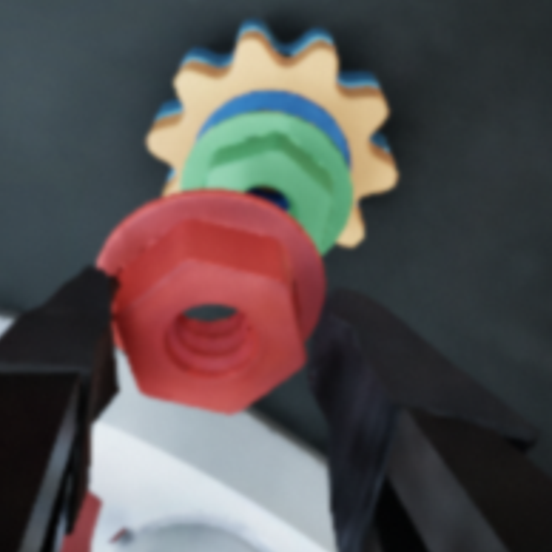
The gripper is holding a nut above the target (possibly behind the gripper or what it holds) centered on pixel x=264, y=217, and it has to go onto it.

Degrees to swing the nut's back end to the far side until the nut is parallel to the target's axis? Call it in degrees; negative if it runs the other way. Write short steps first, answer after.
Leading end at (209, 285)
10 mm back along its center line: (211, 329)
If it were straight, that would be at (202, 321)
The difference has a component of 7.6 px to the far side
At about 6.31 px/mm, that's 7.6 / 6.31 = 1.2 mm
Its back end leans asin(1.2 / 10) = 7° that way, so its leading end points to the near side
Answer: -7
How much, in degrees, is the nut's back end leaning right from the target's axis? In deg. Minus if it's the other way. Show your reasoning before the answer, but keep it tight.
Leading end at (209, 285)
10 mm back along its center line: (211, 329)
If it were straight, that would be at (202, 321)
The difference has a component of 9.2 px right
At about 7.21 px/mm, that's 9.2 / 7.21 = 1.3 mm
Its back end leans asin(1.3 / 10) = 7° that way, so its leading end points left
Answer: 7
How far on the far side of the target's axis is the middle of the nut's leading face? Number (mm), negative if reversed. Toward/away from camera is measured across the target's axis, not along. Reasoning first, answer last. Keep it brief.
Leading end at (209, 285), target at (264, 217)
Gap along the axis ≈ 32.2 mm
Pushed straight on, it lands at (224, 198)
Its miss has a component of 14.1 px to the near side
Scale that way ≈ 4.92 px/mm
Offset = 14.1 / 4.92 = 2.9 mm
Answer: -2.9
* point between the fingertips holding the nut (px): (216, 314)
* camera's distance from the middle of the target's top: 16.0 cm
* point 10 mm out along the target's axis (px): (262, 242)
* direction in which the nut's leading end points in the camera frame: [0.01, -0.40, 0.92]
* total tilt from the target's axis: 10 deg
